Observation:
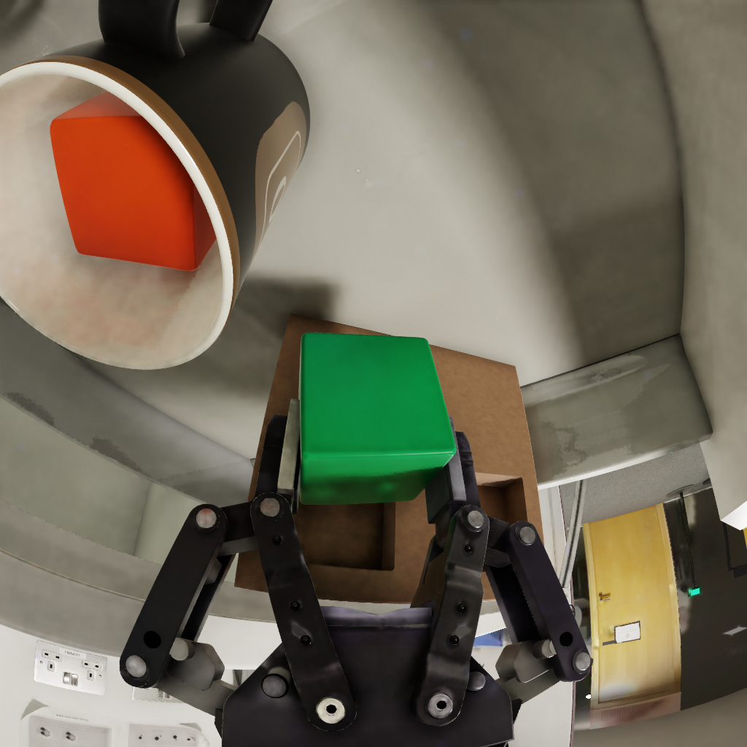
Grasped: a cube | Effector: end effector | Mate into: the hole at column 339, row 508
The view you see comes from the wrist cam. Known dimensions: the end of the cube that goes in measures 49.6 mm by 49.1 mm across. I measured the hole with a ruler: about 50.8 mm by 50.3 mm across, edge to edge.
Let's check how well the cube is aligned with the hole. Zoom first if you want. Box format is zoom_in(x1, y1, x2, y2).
zoom_in(190, 320, 540, 670)
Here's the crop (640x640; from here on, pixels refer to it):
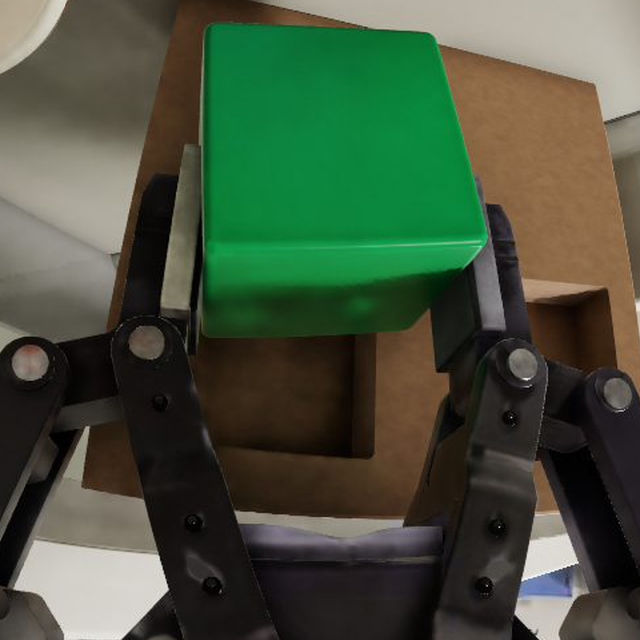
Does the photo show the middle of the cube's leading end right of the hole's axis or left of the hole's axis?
right
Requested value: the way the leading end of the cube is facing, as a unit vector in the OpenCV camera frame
[-0.18, 0.60, 0.78]
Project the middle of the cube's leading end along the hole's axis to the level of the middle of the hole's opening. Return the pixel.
(295, 247)
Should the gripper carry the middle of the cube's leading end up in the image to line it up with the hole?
no
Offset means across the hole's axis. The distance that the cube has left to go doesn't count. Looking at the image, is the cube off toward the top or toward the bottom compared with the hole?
It's off toward the top of the image.
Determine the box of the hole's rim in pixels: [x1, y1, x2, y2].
[151, 227, 378, 459]
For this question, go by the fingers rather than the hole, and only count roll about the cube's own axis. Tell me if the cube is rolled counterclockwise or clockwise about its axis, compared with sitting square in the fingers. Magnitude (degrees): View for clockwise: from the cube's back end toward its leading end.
counterclockwise, 6.9°
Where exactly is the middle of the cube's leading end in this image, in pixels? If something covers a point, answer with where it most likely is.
(299, 240)
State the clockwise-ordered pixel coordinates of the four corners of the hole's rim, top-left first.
(182, 227), (378, 260), (373, 459), (151, 435)
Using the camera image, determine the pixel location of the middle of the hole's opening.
(274, 344)
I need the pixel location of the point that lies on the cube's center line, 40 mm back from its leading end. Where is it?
(327, 152)
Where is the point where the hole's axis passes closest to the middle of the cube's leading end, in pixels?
(277, 339)
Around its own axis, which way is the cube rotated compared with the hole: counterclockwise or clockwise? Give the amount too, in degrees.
counterclockwise, 8.5°
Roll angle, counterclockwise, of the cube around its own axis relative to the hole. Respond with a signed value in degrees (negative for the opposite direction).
8.5
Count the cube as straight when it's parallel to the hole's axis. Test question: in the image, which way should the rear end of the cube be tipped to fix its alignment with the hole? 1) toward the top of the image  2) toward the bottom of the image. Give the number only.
2
